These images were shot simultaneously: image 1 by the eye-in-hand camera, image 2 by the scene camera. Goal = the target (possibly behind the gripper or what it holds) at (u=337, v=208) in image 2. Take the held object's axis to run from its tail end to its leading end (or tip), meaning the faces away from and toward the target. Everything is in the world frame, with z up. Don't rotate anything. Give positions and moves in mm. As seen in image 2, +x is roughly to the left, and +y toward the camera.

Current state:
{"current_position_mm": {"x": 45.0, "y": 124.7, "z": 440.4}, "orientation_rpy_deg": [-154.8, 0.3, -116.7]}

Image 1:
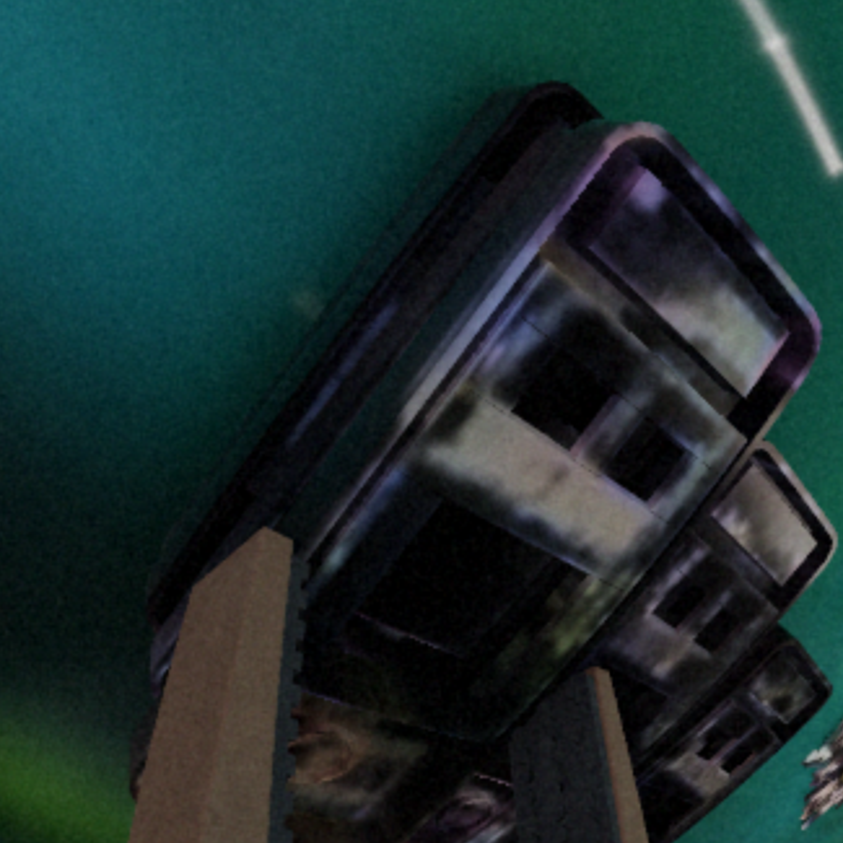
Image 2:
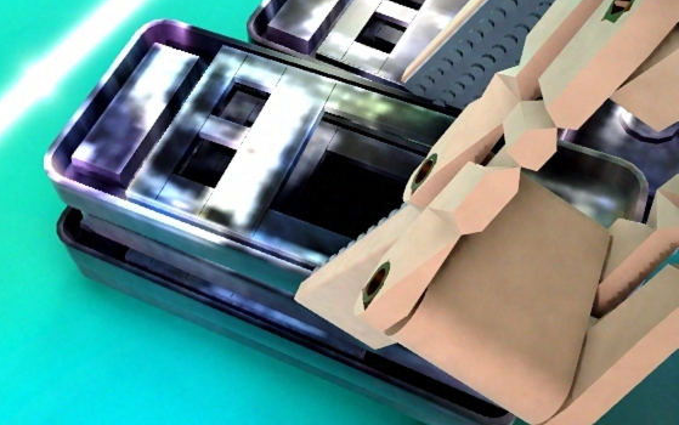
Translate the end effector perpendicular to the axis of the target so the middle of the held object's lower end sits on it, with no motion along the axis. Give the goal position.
{"x": 44.5, "y": 119.5, "z": 440.4}
